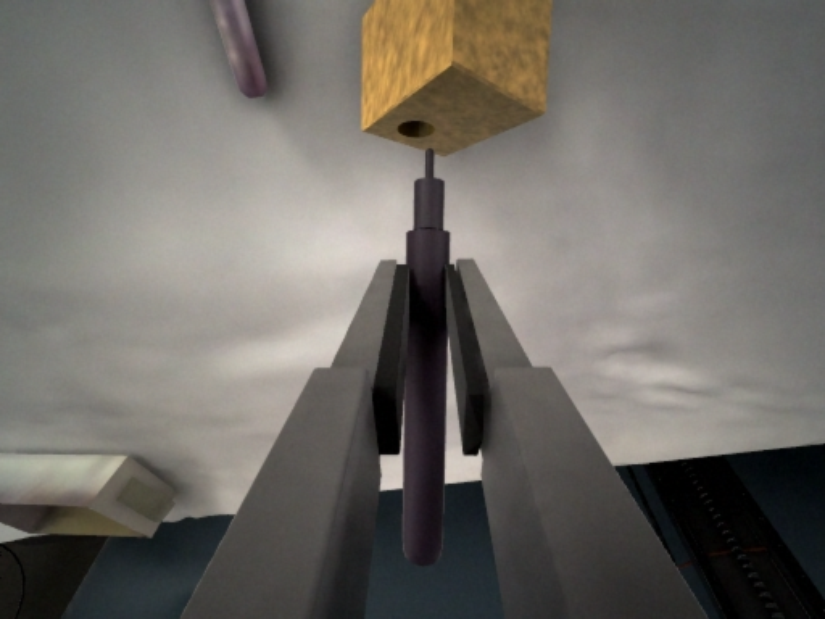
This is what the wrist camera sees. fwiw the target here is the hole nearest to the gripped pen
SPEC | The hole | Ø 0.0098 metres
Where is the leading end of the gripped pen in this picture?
(429,148)
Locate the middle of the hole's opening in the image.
(415,129)
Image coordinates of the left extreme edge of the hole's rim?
(397,129)
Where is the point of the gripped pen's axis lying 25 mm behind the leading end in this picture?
(428,250)
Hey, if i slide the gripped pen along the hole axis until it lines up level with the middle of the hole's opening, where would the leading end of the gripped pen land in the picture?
(430,120)
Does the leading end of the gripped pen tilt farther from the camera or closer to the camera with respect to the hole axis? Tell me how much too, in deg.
1.9° farther
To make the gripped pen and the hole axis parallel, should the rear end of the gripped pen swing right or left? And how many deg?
0.4° left
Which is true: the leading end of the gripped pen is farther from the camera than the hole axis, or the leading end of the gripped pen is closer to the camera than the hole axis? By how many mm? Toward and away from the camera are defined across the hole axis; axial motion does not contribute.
5.3 mm closer
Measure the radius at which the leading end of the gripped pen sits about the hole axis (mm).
6.5
